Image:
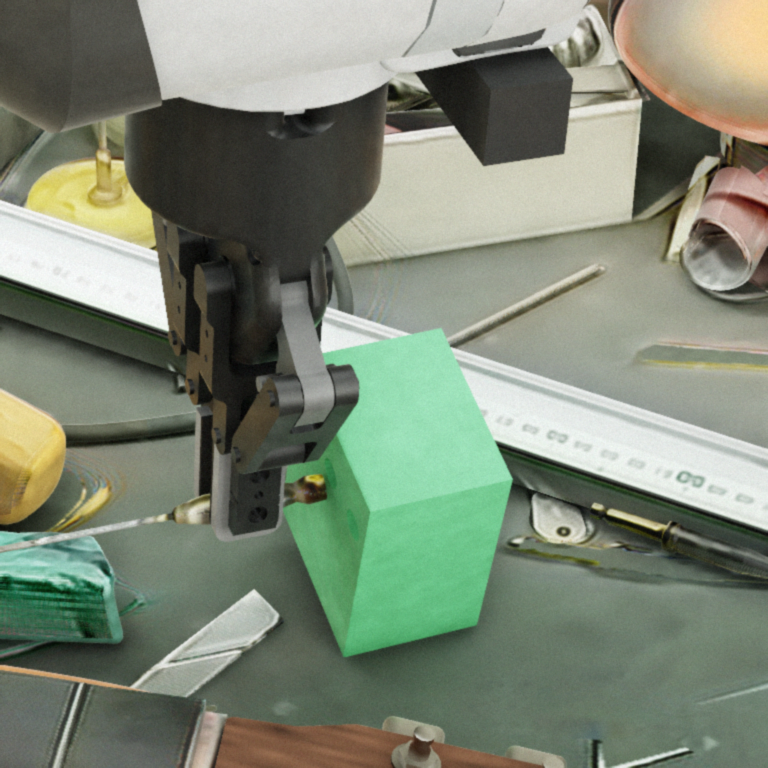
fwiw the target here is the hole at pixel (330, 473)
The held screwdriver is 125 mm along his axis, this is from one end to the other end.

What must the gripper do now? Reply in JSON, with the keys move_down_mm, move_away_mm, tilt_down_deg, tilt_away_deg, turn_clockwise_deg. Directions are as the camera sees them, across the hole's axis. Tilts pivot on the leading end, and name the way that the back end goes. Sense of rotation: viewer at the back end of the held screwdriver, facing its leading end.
{"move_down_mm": -3.6, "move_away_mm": -7.2, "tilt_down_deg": 2, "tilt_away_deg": 1, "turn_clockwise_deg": 0}
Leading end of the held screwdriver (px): (325, 486)
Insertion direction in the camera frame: [0.93, -0.20, 0.30]
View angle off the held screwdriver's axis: 73°
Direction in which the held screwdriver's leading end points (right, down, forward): [0.93, -0.17, 0.32]
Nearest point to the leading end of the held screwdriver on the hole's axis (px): (329, 473)
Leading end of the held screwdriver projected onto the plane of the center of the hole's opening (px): (327, 486)
